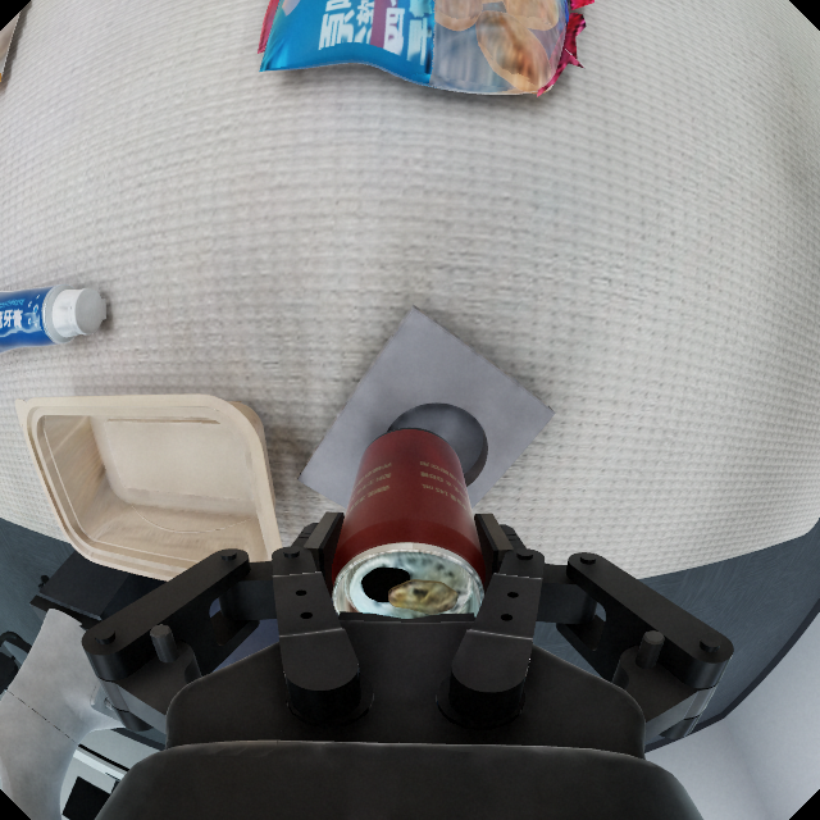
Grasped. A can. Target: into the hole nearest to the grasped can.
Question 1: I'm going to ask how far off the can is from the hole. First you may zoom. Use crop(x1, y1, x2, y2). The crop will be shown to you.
crop(240, 300, 630, 690)
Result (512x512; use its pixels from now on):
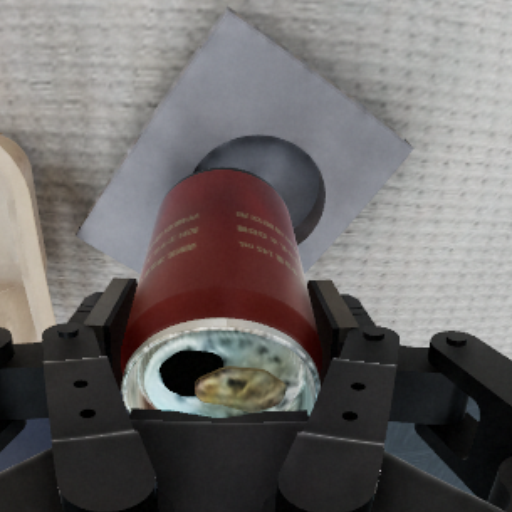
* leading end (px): (223, 229)
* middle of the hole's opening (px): (256, 201)
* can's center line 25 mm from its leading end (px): (222, 263)
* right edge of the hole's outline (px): (325, 195)
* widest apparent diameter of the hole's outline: 139 px
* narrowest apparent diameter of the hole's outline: 123 px
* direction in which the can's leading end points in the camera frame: [0.01, -0.33, 0.94]
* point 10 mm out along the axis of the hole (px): (258, 212)
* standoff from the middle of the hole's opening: 14 mm
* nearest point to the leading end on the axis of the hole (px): (258, 217)
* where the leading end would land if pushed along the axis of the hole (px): (222, 212)

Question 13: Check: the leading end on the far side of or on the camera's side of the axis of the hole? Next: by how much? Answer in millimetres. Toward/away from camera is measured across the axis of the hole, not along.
4 mm to the far side

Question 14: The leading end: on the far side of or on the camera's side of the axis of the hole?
far side

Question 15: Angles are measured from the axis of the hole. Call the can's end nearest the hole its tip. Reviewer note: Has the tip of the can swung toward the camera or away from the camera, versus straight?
The tip has swung 2° away from the camera.

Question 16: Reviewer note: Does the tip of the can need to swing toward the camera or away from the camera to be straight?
The tip needs to swing 2° toward the camera.

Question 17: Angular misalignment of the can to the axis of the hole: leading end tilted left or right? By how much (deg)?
1° right
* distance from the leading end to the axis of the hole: 15 mm
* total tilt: 2°
